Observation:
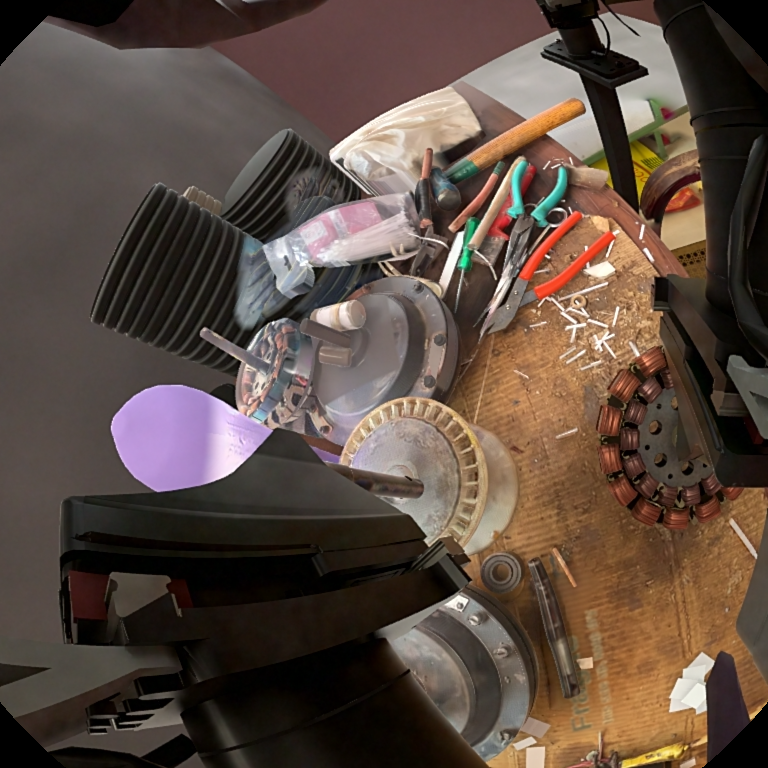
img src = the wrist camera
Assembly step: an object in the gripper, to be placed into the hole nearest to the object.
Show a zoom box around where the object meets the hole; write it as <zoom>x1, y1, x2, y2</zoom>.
<zoom>370, 430, 480, 540</zoom>
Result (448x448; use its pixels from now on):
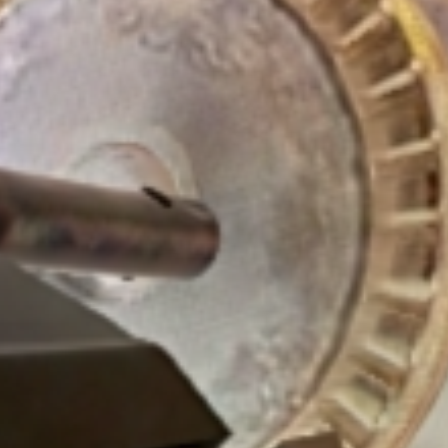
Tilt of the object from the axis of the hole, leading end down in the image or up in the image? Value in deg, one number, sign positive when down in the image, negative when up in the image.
1
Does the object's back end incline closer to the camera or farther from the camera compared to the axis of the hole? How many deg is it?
1° farther
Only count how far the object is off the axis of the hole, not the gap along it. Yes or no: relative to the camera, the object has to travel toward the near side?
No
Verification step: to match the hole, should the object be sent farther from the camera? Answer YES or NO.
YES
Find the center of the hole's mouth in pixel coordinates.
[114, 219]
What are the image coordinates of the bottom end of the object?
[186, 239]
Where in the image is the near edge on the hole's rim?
[181, 226]
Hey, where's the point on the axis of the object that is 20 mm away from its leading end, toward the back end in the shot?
[114, 231]
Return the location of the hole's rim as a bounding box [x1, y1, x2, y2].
[51, 141, 181, 298]
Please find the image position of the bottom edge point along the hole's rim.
[105, 298]
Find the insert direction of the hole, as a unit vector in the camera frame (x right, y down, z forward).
[0.61, 0.29, 0.73]
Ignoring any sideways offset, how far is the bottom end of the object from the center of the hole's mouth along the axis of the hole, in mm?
0.2 mm
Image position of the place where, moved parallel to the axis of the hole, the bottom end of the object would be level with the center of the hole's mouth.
[186, 239]
